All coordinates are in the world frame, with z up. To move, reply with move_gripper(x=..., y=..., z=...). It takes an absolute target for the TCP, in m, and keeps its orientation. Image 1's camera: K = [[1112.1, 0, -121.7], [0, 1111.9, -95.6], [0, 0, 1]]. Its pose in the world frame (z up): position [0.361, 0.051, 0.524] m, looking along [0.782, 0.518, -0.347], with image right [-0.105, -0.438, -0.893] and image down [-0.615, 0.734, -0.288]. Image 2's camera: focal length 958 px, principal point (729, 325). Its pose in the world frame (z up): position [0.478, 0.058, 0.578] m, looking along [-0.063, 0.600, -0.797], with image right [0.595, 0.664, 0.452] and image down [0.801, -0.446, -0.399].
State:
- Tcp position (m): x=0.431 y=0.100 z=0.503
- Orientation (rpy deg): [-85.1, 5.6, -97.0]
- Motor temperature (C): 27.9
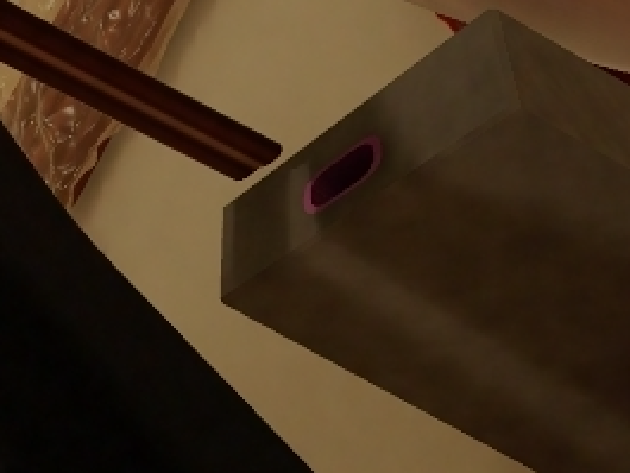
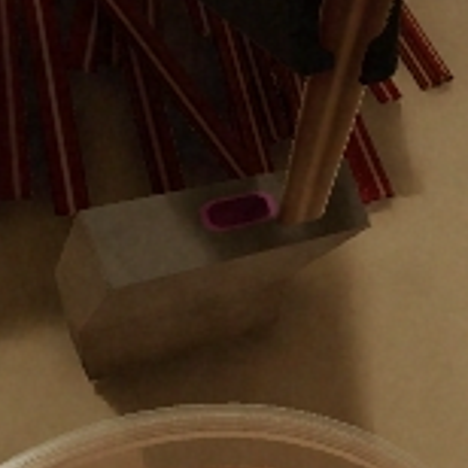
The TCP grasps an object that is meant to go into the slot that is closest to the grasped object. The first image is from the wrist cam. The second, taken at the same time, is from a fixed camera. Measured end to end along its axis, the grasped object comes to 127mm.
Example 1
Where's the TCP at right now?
x=0.431 y=0.100 z=0.503
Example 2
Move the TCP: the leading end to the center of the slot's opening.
move_gripper(x=0.426, y=0.094, z=0.501)
